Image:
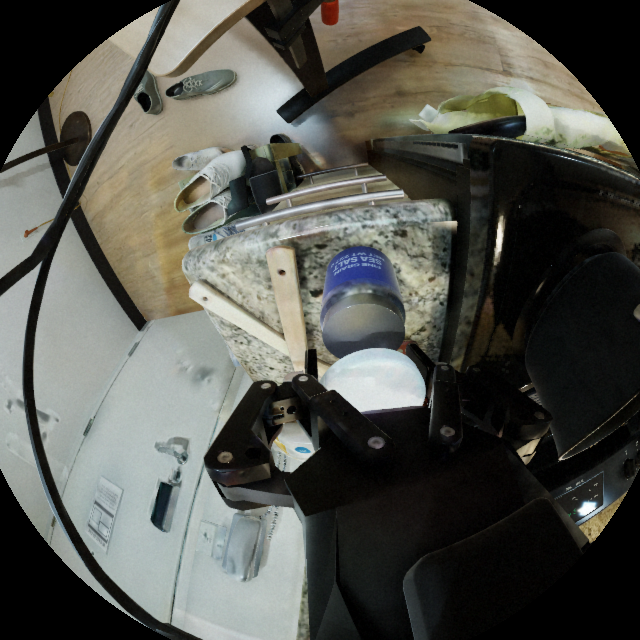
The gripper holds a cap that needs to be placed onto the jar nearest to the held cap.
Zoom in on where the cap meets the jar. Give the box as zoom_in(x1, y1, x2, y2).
zoom_in(270, 290, 460, 480)
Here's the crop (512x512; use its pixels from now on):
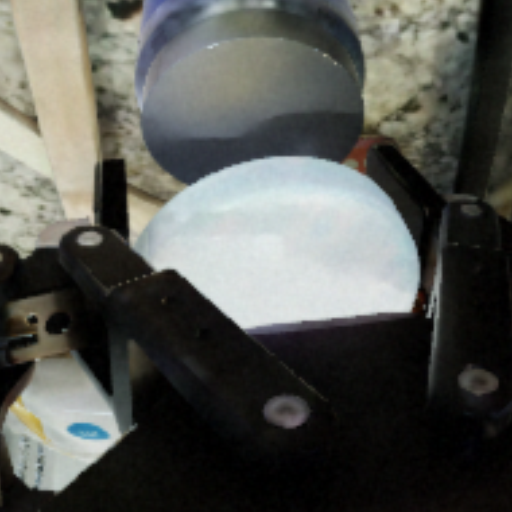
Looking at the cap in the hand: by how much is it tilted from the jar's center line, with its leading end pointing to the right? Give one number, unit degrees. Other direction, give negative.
-9
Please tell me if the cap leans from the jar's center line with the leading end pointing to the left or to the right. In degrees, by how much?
9 deg left
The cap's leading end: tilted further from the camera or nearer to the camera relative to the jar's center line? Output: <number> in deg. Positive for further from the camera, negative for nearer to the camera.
17
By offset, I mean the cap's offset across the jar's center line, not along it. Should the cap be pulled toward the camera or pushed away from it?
pulled
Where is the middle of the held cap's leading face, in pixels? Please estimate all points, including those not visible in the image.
(268, 280)
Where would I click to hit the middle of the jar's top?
(253, 128)
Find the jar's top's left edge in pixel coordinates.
(140, 136)
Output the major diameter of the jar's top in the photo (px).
226
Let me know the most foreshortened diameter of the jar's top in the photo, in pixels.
161
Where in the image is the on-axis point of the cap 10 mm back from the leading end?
(277, 310)
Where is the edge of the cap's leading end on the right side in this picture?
(404, 254)
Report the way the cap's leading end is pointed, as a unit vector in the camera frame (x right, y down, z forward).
[-0.03, -0.40, 0.92]
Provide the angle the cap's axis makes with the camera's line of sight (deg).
43
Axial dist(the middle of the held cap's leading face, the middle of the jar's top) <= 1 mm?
No
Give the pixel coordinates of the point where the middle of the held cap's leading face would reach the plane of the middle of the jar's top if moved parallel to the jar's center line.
(260, 152)
